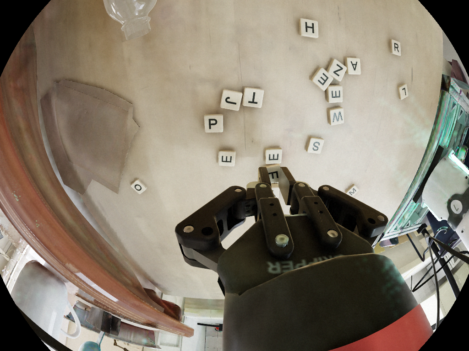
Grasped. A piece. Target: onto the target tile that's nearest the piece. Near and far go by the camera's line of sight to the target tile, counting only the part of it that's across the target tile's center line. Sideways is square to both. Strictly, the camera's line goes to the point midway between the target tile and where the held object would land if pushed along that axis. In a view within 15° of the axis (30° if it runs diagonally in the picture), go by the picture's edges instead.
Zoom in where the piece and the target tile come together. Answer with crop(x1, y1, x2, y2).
crop(220, 120, 320, 220)
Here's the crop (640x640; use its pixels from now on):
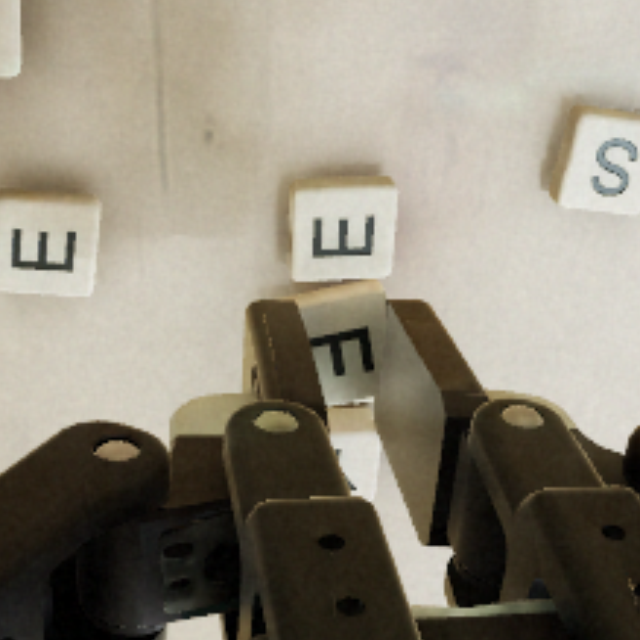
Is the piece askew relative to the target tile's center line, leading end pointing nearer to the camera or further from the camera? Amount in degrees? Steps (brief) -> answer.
If it were straight, the piece would be seen about 35° from end-on
It's seen about 32° from end-on
Its rear end leans 35 - 32 = 3° nearer to the camera, so its leading end points further from the camera
Answer: further, 3°
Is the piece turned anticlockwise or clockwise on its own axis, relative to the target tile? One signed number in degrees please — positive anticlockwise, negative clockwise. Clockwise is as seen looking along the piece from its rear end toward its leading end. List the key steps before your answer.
Across its leading end, its midline runs from (270, 353) to (388, 329)
Matched to the target tile, that would run from (269, 343) to (388, 339)
So it's rolled about 11° anticlockwise
Answer: 11
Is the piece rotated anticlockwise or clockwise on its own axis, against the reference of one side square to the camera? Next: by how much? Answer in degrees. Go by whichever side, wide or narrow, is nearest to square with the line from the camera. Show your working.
Across its leading end, its midline runs from (270, 353) to (388, 329)
Square to the camera, that would run from (271, 358) to (387, 324)
So it's rolled about 6° clockwise
Answer: clockwise, 6°
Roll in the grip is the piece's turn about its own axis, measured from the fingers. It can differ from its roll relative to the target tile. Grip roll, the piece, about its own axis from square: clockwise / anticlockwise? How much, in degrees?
anticlockwise, 14°
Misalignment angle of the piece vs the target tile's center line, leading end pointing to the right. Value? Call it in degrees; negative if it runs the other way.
1
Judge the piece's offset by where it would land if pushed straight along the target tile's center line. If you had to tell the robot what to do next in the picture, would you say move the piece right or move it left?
I'd say move it right.
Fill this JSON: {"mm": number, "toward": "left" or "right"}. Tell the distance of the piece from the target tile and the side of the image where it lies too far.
{"mm": 8.4, "toward": "left"}
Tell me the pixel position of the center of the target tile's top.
(344, 235)
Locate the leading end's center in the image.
(329, 341)
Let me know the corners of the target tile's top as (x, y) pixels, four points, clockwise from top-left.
(293, 188), (400, 184), (392, 279), (290, 284)
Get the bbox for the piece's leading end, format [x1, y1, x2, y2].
[259, 275, 395, 403]
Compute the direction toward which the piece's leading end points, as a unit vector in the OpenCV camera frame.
[0.03, -0.51, 0.86]
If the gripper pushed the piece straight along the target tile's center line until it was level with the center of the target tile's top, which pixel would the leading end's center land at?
(299, 249)
